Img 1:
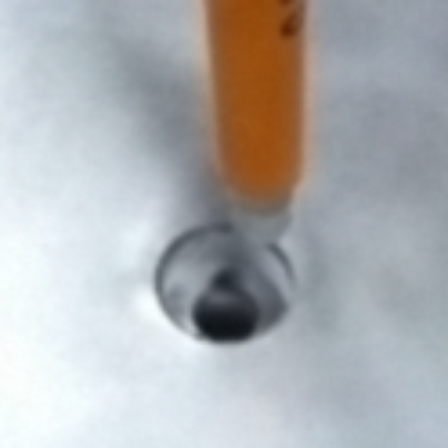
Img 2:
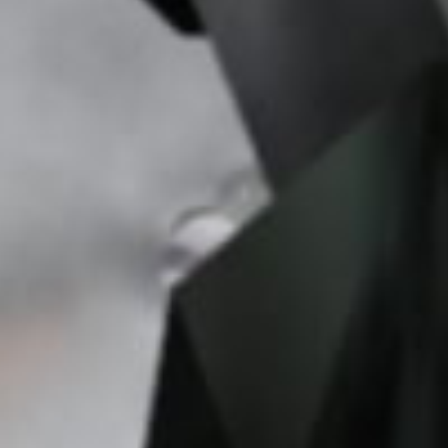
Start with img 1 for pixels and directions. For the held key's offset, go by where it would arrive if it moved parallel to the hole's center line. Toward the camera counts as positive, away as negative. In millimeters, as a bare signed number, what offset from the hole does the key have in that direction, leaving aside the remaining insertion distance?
-3.3

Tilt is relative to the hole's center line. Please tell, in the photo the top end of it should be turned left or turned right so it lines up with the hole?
right

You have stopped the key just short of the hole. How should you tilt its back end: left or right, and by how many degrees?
Right, 2°

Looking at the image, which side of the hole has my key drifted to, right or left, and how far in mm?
Right, 3.3 mm
